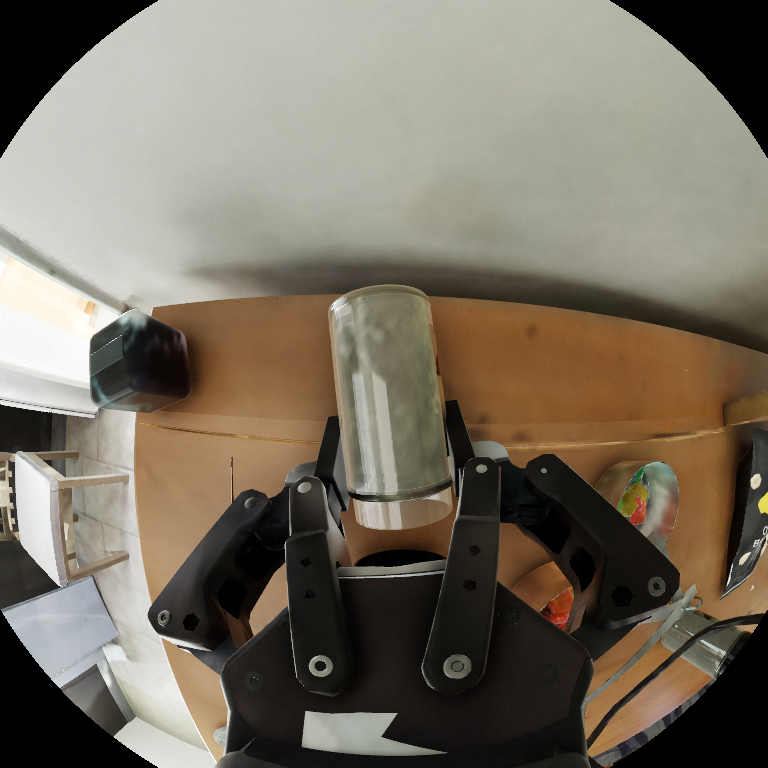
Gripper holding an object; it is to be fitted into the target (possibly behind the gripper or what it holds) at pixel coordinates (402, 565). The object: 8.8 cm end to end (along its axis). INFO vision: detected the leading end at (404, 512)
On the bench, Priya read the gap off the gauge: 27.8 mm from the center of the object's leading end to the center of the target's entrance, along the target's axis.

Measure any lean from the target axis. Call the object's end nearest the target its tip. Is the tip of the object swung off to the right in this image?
Yes.

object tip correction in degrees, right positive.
-5.5

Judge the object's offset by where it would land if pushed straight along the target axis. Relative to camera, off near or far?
Near

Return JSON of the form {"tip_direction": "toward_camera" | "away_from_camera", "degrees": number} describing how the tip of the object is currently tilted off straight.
{"tip_direction": "away_from_camera", "degrees": 3.5}

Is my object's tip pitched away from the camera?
Yes.

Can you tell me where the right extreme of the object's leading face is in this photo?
(452, 505)

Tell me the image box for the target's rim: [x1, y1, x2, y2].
[355, 549, 449, 586]

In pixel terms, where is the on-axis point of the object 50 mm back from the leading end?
(389, 392)

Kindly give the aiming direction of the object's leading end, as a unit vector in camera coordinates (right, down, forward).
[0.12, 0.99, -0.11]

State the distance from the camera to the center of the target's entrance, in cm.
14.6 cm

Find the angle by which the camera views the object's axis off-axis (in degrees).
72.1°

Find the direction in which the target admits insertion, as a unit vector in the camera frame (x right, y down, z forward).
[0.02, 0.99, -0.17]

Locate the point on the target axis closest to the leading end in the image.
(401, 508)

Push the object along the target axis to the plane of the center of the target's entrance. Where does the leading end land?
(404, 571)

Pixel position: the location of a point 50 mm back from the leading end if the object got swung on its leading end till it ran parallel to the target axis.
(401, 392)
